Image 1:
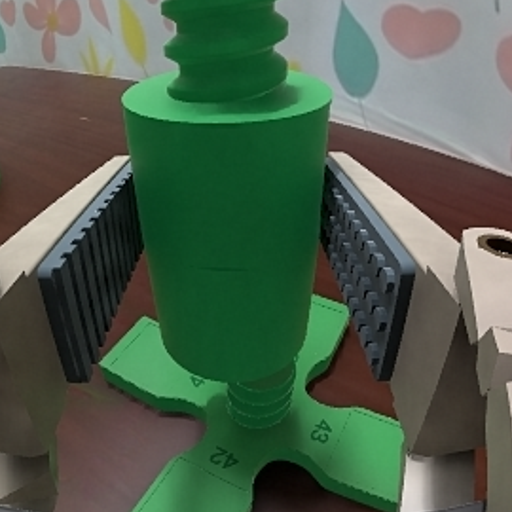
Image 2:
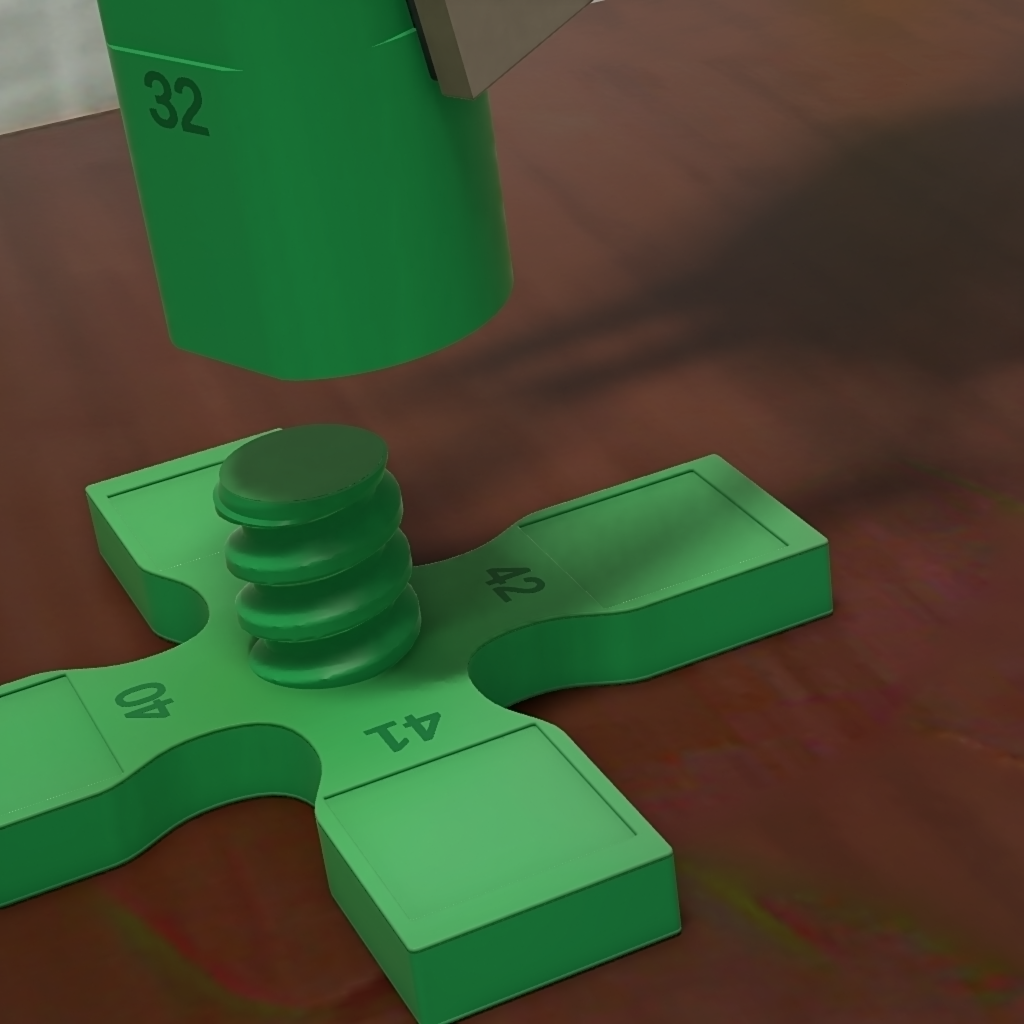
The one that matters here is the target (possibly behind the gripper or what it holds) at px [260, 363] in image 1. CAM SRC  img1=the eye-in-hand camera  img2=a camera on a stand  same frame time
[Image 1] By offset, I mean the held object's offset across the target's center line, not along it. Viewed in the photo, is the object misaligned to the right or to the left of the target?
Left
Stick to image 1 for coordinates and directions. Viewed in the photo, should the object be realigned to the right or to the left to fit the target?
Right
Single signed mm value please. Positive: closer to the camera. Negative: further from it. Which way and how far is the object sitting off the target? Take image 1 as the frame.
3.0
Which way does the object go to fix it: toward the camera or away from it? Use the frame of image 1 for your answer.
Away from the camera, 3.0 mm.
